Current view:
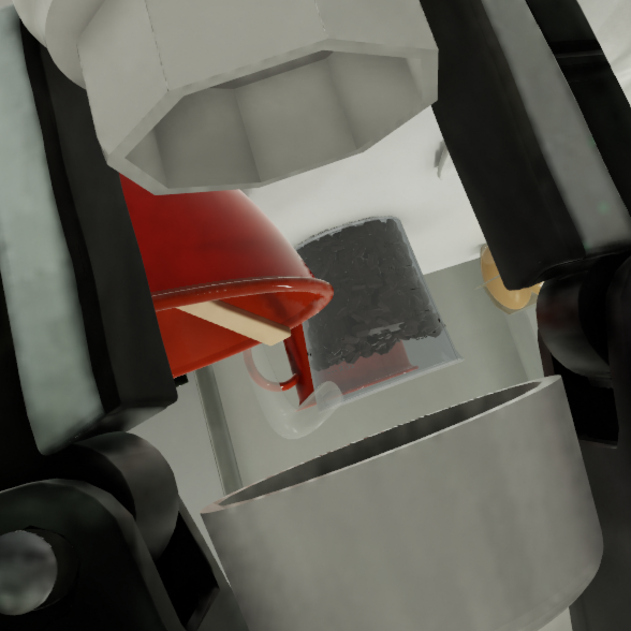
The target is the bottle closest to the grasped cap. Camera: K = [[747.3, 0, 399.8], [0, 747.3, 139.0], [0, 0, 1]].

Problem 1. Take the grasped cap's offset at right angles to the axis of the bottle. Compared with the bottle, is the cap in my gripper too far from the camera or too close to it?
It's too far from the camera.

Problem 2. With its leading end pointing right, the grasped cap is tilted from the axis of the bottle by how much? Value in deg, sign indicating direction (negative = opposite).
0

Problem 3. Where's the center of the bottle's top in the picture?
x=287, y=127

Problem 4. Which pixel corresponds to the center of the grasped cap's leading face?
x=384, y=439

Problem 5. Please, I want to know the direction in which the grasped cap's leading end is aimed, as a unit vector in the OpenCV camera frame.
[-0.33, -0.90, 0.30]

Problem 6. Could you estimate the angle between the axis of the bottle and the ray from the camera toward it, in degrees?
69

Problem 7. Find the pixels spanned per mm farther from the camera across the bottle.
4.4

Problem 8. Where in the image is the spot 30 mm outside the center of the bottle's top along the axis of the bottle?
x=407, y=513

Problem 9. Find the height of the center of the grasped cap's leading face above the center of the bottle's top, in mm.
25.7

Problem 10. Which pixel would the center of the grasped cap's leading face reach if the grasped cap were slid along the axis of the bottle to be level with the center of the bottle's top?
x=302, y=174

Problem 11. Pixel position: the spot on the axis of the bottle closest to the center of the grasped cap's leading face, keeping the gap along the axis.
x=387, y=449

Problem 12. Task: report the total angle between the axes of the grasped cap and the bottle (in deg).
0
